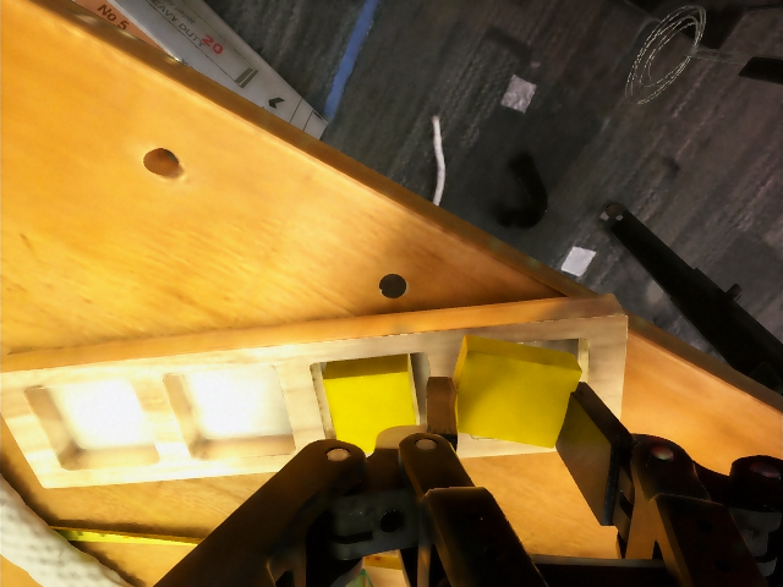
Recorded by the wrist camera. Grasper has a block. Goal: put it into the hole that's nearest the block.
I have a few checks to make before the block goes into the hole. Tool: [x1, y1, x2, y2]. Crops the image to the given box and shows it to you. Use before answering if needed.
[320, 160, 680, 520]
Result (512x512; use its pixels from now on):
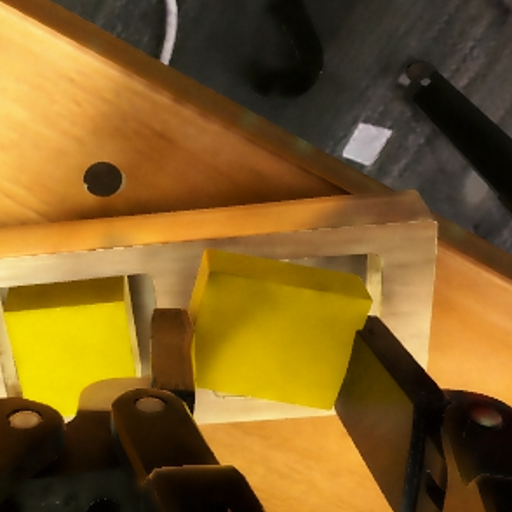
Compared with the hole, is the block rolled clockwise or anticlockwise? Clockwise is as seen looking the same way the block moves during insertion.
Clockwise
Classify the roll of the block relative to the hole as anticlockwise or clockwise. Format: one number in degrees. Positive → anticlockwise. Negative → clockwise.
-17
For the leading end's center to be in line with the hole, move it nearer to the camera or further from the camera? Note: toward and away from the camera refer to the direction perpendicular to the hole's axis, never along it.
Further
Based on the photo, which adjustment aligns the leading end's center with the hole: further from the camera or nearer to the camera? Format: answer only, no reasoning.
Further
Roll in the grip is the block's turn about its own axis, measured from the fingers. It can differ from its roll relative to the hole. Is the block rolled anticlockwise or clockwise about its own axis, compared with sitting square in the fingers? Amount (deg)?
Clockwise, 9°
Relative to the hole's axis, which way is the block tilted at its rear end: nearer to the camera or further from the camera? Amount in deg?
Nearer, 5°
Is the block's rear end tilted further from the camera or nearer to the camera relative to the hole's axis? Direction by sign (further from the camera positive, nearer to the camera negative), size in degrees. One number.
-5
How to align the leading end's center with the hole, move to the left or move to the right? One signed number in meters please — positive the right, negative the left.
0.005
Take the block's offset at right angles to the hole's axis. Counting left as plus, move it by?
-5 mm
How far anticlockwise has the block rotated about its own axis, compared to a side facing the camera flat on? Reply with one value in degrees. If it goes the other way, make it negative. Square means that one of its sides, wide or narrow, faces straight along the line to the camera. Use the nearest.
-29
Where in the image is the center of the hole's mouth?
(293, 329)
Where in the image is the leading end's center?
(264, 316)
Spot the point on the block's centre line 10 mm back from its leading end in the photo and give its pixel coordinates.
(272, 342)
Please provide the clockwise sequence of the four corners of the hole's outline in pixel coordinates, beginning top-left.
(202, 266), (382, 250), (377, 387), (213, 399)
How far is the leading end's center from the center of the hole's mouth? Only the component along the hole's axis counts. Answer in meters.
0.017 m
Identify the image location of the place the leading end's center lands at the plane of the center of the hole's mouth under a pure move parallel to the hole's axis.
(253, 272)
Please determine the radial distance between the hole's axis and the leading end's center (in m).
0.019 m
